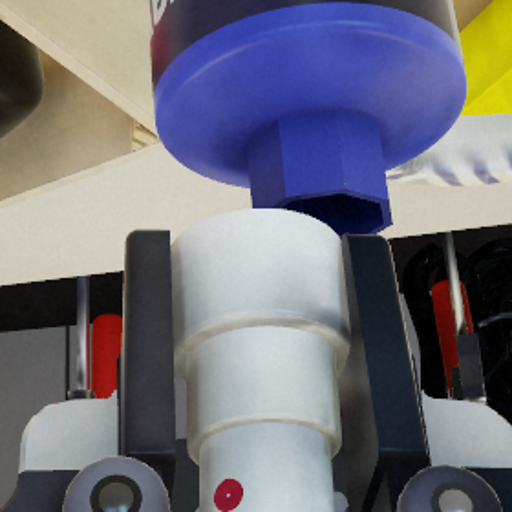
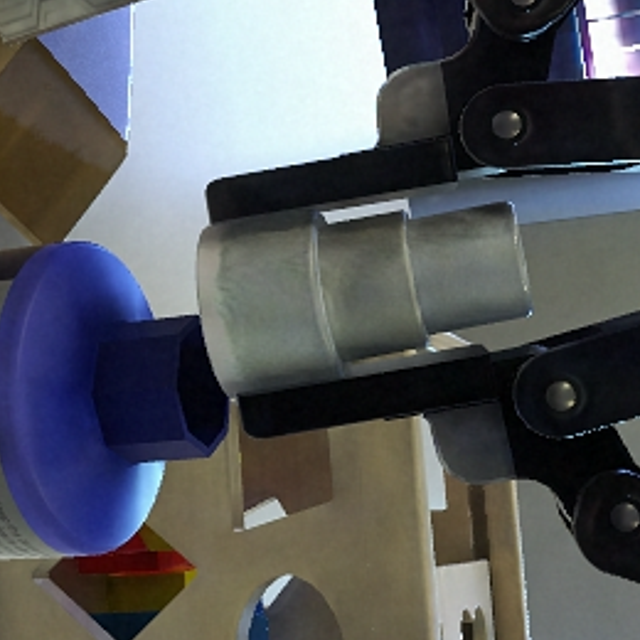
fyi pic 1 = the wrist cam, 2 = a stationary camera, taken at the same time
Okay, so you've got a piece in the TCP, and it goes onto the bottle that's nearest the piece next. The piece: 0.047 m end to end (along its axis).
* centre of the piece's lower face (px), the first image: [255, 259]
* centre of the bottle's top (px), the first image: [324, 223]
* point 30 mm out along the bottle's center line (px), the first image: [346, 412]
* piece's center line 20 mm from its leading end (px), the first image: [262, 377]
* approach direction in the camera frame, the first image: [-0.07, -0.89, 0.45]
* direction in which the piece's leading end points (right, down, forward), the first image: [-0.04, -0.81, 0.58]
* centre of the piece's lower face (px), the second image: [221, 313]
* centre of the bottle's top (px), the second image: [203, 385]
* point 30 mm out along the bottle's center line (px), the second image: [387, 367]
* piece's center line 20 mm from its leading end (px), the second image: [347, 291]
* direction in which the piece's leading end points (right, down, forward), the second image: [-0.96, 0.18, 0.20]
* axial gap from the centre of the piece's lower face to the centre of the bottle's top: 5.2 mm
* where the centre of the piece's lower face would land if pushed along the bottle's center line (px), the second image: [190, 316]
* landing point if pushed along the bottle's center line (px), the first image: [252, 229]

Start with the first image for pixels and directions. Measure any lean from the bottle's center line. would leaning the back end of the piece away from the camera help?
yes

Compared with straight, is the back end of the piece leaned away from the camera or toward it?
Toward the camera

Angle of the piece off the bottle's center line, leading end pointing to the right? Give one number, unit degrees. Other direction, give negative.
0.7

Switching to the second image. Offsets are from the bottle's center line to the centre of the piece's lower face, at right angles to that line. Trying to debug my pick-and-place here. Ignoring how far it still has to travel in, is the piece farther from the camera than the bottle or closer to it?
Closer

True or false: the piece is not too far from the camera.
True

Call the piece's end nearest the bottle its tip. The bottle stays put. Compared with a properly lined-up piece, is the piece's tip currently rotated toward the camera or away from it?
The tip is rotated 8.7° toward the camera.

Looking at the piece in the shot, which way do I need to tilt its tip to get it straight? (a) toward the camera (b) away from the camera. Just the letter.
b
